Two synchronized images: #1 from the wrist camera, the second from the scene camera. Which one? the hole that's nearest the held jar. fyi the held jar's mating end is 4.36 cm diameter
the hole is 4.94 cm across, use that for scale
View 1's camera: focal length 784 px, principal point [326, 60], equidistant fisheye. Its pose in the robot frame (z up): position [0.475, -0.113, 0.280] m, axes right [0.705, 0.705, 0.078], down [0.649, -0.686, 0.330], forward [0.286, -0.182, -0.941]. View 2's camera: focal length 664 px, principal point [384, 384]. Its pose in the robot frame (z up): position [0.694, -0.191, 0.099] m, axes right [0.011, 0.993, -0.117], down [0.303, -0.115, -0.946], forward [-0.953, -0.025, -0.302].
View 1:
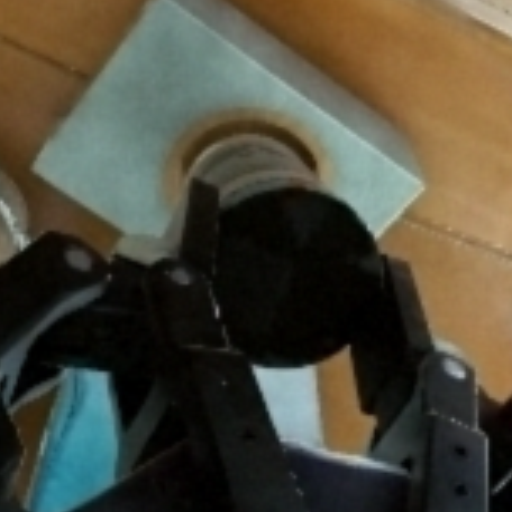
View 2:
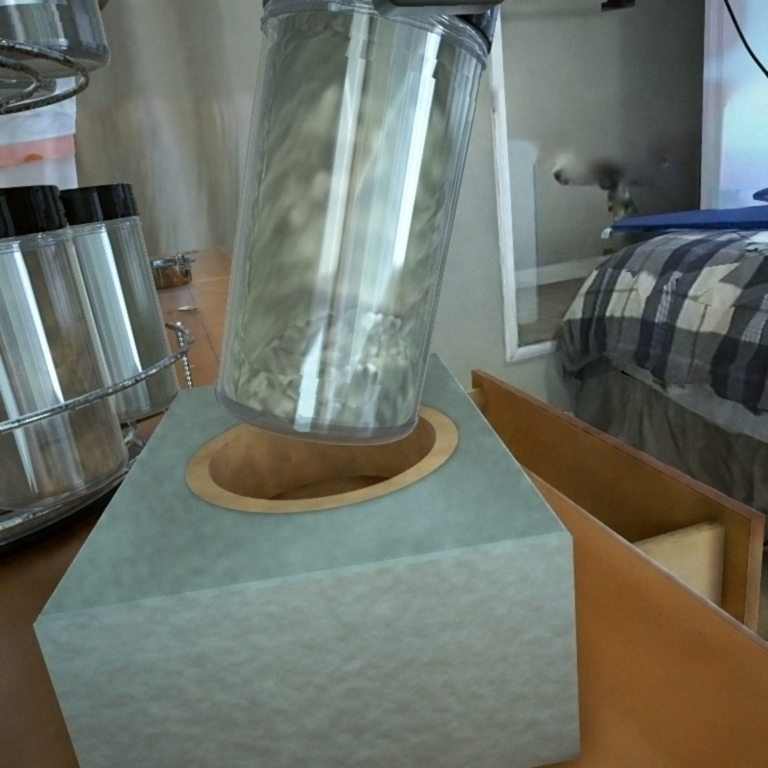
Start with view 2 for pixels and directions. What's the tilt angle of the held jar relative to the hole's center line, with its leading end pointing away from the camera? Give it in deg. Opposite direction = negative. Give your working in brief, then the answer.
If it were straight, the held jar would be seen about 71° from end-on
It's seen about 75° from end-on
Its tail end leans 75 - 71 = 4° further from the camera, so its leading end points nearer to the camera
So: -4
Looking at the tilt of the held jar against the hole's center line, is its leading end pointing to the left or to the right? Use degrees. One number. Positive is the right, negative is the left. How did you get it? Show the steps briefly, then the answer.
Leading end at [315, 415]
50 mm back along its center line: [354, 176]
If it were straight, that would be at [277, 173]
The difference has a component of 76.5 px to the right
At about 5.1 px/mm, that's 76.5 / 5.1 = 15.0 mm
Its tail end leans asin(15.0 / 50) = 17° that way, so its leading end points to the left
So: -17
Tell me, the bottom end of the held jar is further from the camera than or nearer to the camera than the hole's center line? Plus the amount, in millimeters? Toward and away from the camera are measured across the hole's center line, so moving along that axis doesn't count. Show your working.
View 2: leading end at [315, 415], hole at [323, 445]
View 1: leading end at [247, 197], hole at [248, 185]
Let g be the gap along the axis, d the offset away from view 2's camera, and s the offset to the right in view 2
s ≈ -0.6 mm
In view 2 it looks 6.6 mm out along the axis: 0.93 g + 0.38 d = 6.6
In view 1 it looks -0.2 mm across the axis (right is positive): -0.84 d + 0.55 s = -0.2
Solving: g = 7.2 mm, d = -0.2 mm
So: Nearer, 0.2 mm
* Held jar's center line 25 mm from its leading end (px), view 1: [255, 214]
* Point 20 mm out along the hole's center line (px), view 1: [247, 215]
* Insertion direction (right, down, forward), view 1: [-0.08, -0.33, 0.94]
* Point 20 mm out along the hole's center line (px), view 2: [309, 357]
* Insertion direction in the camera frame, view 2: [0.12, 0.95, 0.30]
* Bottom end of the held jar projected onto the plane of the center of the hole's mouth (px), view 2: [320, 446]
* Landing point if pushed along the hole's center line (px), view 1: [247, 186]
